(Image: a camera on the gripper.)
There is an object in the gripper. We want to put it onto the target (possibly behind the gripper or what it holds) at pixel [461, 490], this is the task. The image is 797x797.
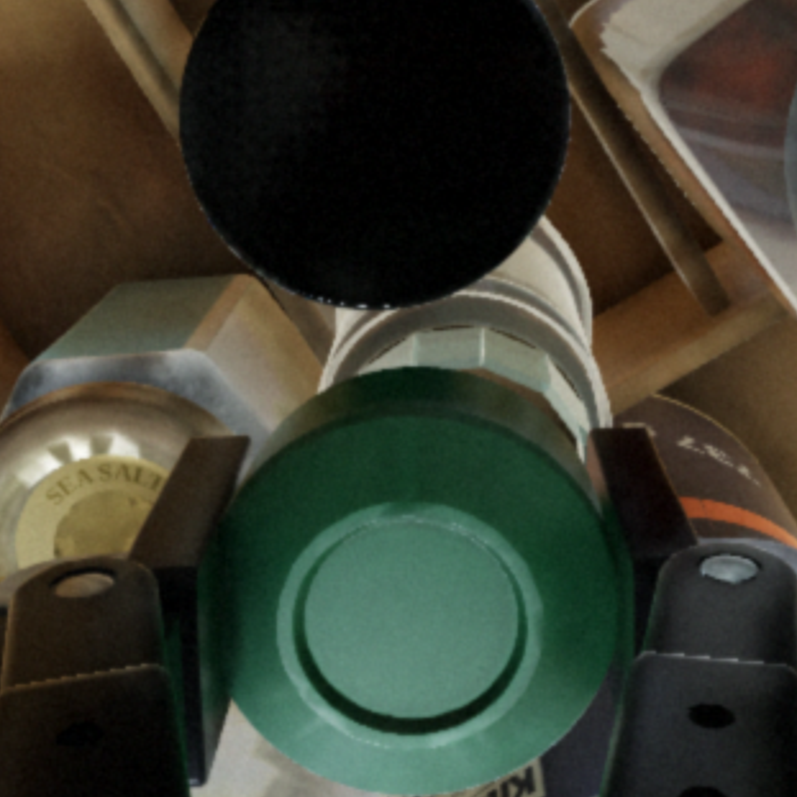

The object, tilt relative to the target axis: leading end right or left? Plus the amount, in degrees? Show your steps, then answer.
Leading end at [418, 542]
10 mm back along its center line: [414, 585]
If it were straight, that would be at [416, 584]
The difference has a component of 1.7 px left
At about 9.9 px/mm, that's 1.7 / 9.9 = 0.2 mm
Its tail end leans asin(0.2 / 10) = 1° that way, so its leading end points right
=> right, 1 degree
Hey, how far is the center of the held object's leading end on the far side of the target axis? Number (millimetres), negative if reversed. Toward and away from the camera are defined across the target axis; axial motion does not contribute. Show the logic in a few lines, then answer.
Leading end at [418, 542], target at [461, 490]
Gap along the axis ≈ 20.9 mm
Pushed straight on, it lands at [422, 468]
Its miss has a component of 21.5 px toward the camera
Scale that way ≈ 7.66 px/mm
Offset = 21.5 / 7.66 = 2.8 mm
=> -2.8
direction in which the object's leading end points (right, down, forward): [-0.02, -0.18, 0.98]
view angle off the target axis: 23 degrees
